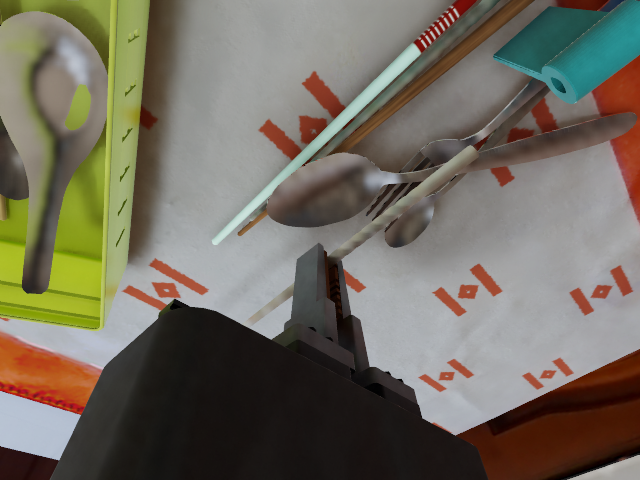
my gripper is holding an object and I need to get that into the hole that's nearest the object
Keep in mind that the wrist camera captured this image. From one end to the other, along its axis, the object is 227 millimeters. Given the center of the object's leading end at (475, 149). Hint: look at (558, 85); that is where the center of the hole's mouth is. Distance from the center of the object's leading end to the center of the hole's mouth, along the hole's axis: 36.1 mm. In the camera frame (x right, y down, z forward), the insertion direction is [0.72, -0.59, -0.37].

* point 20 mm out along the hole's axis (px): (510, 123)
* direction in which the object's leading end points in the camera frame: [0.72, -0.58, -0.37]
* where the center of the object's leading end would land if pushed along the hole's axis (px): (562, 82)
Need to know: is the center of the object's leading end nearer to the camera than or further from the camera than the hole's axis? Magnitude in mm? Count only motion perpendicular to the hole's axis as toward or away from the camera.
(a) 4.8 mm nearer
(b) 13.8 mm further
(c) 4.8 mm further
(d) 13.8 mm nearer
a
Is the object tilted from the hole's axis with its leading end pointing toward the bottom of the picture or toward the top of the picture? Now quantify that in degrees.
down, 1°
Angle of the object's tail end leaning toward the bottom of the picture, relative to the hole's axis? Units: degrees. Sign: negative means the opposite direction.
-1
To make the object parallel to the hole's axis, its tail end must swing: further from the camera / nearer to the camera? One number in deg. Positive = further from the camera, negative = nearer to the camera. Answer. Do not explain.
0
